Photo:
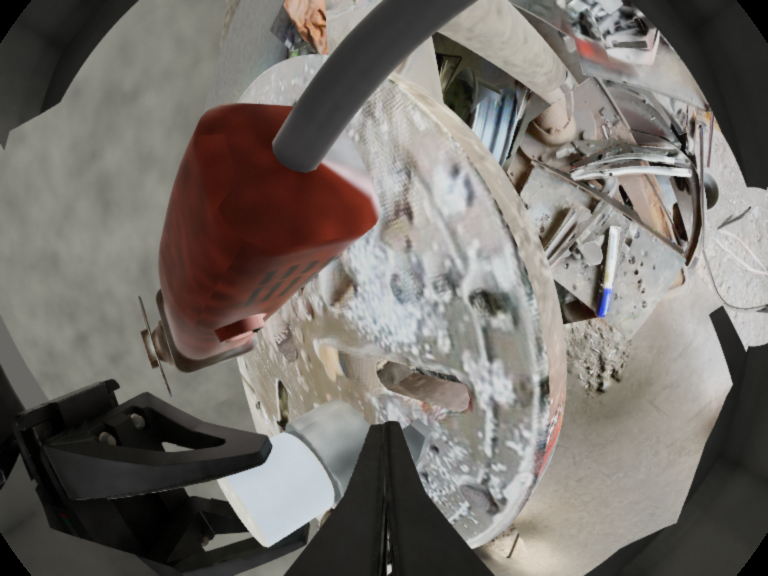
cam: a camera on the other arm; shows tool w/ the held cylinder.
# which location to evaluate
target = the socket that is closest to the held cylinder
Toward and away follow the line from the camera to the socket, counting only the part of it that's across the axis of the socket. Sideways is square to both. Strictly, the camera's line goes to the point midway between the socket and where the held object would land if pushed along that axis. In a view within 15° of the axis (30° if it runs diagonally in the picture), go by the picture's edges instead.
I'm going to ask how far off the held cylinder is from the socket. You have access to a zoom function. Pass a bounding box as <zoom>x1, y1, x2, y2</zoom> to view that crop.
<zoom>210, 390, 370, 550</zoom>
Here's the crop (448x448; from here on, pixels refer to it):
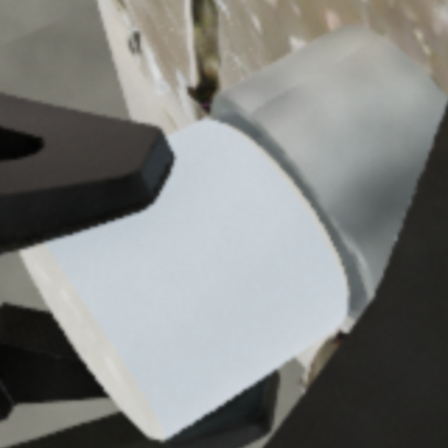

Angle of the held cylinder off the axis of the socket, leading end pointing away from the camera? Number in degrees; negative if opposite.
8

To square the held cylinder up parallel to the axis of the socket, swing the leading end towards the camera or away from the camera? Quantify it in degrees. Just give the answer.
Towards, 8°

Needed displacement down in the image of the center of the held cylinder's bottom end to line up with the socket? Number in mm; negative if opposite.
0.4
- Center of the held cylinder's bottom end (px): (271, 221)
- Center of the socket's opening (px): (288, 214)
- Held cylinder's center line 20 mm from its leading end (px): (153, 290)
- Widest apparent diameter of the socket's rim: 245 px
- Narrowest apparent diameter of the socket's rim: 56 px
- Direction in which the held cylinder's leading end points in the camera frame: [0.65, -0.19, 0.73]
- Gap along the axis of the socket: 2.7 mm
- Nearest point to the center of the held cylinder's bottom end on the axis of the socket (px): (272, 223)
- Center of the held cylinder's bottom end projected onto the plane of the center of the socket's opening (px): (287, 211)
